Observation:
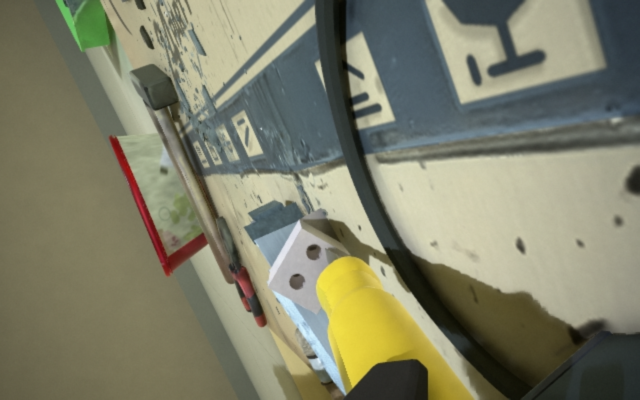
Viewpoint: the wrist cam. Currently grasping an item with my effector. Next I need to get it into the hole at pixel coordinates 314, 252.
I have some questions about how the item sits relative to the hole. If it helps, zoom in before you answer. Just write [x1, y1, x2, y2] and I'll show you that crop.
[280, 200, 380, 300]
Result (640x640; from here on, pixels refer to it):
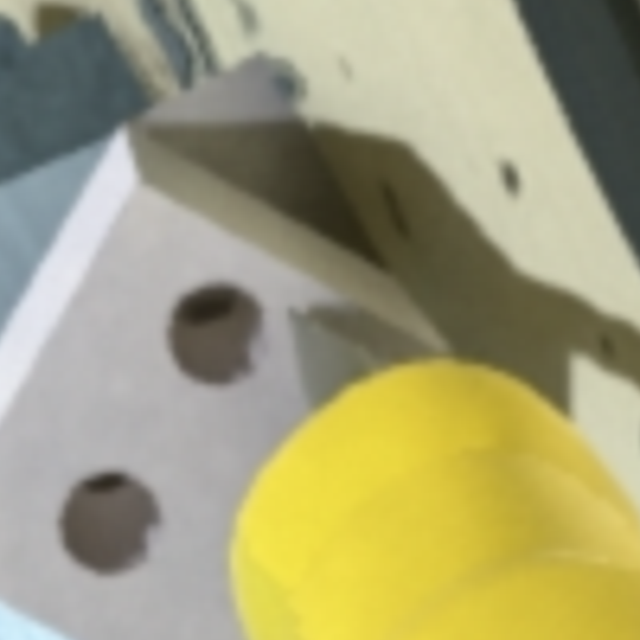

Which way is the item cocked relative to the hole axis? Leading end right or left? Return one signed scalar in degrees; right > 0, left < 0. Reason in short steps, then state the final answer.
Leading end at [314, 332]
50 mm back along its center line: [437, 565]
If it were straight, that would be at [390, 468]
The difference has a component of 48.4 px right
At about 15.46 px/mm, that's 48.4 / 15.46 = 3.1 mm
Its back end leans asin(3.1 / 50) = 4° that way, so its leading end points left
Answer: -4

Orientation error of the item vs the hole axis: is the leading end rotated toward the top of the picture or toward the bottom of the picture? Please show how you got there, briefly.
Leading end at [314, 332]
50 mm back along its center line: [437, 565]
If it were straight, that would be at [390, 468]
The difference has a component of 99.2 px toward the bottom of the picture
At about 15.38 px/mm, that's 99.2 / 15.38 = 6.4 mm
Its back end leans asin(6.4 / 50) = 7° that way, so its leading end points toward the top of the picture
Answer: Up

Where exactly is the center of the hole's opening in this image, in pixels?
[219, 335]

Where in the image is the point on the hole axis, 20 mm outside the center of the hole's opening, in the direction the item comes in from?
[236, 382]

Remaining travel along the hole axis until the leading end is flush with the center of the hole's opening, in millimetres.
Unclear from nearly end-on: about 0 to 15 mm. A side view would help.

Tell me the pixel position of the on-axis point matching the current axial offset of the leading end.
[220, 338]

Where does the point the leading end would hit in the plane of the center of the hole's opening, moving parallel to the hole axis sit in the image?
[312, 330]
